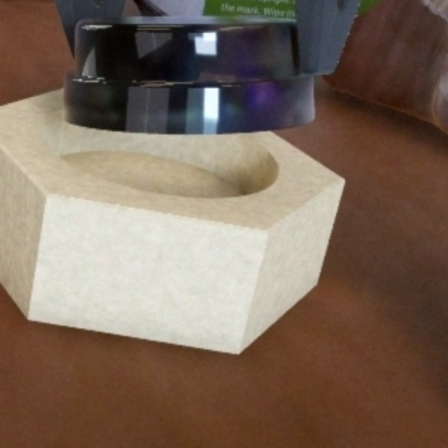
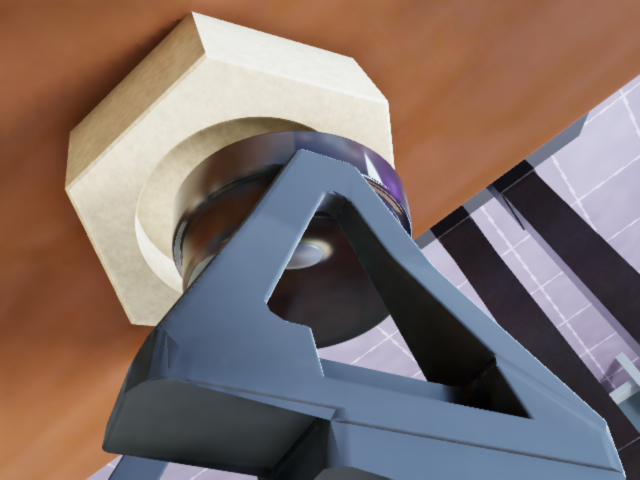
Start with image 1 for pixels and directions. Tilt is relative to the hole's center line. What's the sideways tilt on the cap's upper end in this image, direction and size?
Left, 11°
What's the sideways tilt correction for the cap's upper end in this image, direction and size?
Right, 11°
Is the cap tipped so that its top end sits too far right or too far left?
left
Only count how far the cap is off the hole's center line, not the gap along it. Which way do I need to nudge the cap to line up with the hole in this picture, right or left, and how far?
Left, 6 mm
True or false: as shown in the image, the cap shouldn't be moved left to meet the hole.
False
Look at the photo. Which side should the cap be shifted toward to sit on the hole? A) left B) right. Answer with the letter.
A
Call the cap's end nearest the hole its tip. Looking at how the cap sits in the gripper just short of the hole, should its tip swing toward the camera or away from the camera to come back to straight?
Its tip should swing 10° away from the camera.
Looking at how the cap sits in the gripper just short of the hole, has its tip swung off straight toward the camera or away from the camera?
Its tip has swung 10° toward the camera.
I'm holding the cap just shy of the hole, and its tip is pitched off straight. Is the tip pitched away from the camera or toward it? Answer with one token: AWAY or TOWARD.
TOWARD
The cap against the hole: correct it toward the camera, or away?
away
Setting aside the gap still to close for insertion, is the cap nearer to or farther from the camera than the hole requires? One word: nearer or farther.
nearer
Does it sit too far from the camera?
No.
